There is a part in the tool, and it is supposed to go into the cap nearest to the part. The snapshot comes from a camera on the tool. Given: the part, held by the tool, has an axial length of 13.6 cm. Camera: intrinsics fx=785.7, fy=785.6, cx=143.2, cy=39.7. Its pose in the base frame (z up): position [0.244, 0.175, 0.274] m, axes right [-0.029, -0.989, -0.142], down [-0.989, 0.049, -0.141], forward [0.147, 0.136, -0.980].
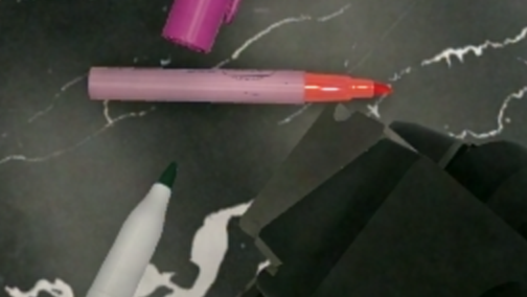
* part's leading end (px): [175, 162]
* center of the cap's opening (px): [185, 44]
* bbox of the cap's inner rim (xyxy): [165, 36, 205, 52]
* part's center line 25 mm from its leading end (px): [126, 263]
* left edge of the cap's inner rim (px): [164, 36]
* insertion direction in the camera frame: [0.36, -0.93, 0.07]
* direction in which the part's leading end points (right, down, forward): [0.43, -0.75, 0.50]
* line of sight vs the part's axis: 66 deg
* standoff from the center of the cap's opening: 24.5 mm
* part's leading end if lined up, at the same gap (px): [144, 152]
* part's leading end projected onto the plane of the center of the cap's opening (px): [214, 58]

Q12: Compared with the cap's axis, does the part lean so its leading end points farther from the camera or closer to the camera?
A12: farther

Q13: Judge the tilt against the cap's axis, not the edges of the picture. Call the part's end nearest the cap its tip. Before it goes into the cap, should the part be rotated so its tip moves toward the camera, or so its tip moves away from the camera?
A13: It should be rotated so its tip moves toward the camera.

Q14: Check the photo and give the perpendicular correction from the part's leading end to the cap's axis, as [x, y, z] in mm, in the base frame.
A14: [2.3, 5.7, 8.4]

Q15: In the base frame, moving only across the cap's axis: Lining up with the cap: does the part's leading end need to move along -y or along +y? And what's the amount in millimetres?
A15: +y, 5.7 mm

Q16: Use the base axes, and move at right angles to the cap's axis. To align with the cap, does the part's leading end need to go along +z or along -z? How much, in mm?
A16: Hard to tell from this view: probably between 7.0 mm +z and 18.0 mm +z. I'd look again from closer, or from another side.

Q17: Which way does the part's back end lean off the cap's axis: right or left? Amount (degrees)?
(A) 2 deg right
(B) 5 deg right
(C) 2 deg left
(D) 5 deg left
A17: D

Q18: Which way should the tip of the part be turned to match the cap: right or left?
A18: Left

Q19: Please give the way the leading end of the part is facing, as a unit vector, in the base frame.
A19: [0.80, -0.39, -0.45]

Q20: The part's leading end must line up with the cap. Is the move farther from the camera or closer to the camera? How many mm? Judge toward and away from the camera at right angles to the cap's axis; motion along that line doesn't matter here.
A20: Can't tell exactly from this view: somewhere between 16.0 mm closer and 4.0 mm farther. I'd look again from closer, or from another side.
